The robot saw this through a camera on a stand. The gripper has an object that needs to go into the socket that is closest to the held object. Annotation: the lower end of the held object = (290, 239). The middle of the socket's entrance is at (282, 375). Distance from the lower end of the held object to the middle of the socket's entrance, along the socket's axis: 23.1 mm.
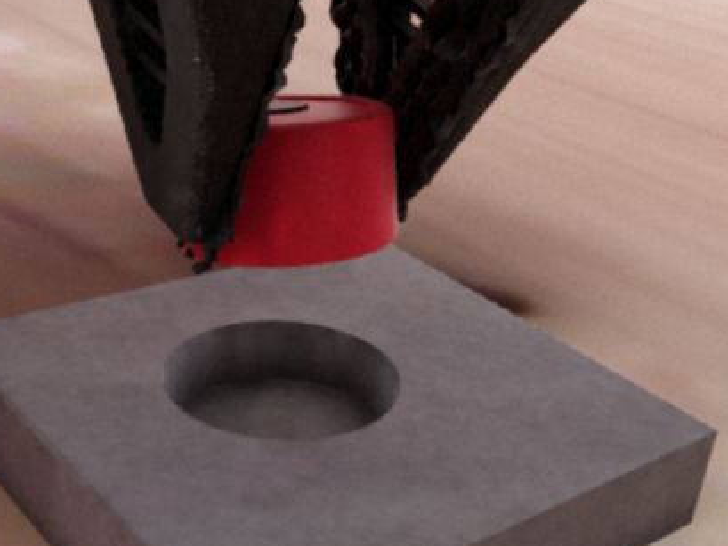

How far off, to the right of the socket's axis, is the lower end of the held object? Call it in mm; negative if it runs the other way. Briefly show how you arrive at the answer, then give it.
Lower end at (290, 239), socket at (282, 375)
Gap along the axis ≈ 23.1 mm
Pushed straight in, it lands at (283, 373)
Its miss has a component of 1.0 px to the right
Scale that way ≈ 6.31 px/mm
Offset = 1.0 / 6.31 = 0.2 mm
Final answer: 0.2
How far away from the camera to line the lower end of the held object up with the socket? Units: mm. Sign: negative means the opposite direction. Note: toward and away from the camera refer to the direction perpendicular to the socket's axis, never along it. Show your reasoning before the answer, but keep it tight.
Lower end at (290, 239), socket at (282, 375)
Gap along the axis ≈ 23.1 mm
Pushed straight in, it lands at (283, 373)
Its miss has a component of 1.8 px further from the camera
Scale that way ≈ 3.11 px/mm
Offset = 1.8 / 3.11 = 0.6 mm
Final answer: -0.6
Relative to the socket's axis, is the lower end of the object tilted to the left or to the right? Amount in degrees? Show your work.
Lower end at (290, 239)
10 mm back along its center line: (285, 172)
If it were straight, that would be at (293, 174)
The difference has a component of 8.2 px to the left
At about 6.94 px/mm, that's 8.2 / 6.94 = 1.2 mm
Its back end leans asin(1.2 / 10) = 7° that way, so its lower end points to the right
Final answer: right, 7°
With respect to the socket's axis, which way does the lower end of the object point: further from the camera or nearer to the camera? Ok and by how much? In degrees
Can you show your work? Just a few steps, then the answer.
Lower end at (290, 239)
10 mm back along its center line: (285, 172)
If it were straight, that would be at (293, 174)
The difference has a component of 3.4 px further from the camera
At about 2.35 px/mm, that's 3.4 / 2.35 = 1.4 mm
Its back end leans asin(1.4 / 10) = 8° that way, so its lower end points nearer to the camera
Final answer: nearer, 8°
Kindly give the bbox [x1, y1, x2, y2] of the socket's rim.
[161, 320, 401, 439]
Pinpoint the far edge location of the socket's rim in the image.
(285, 320)
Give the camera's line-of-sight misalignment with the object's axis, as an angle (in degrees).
76°
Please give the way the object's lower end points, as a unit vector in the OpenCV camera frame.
[0.03, 0.92, 0.39]
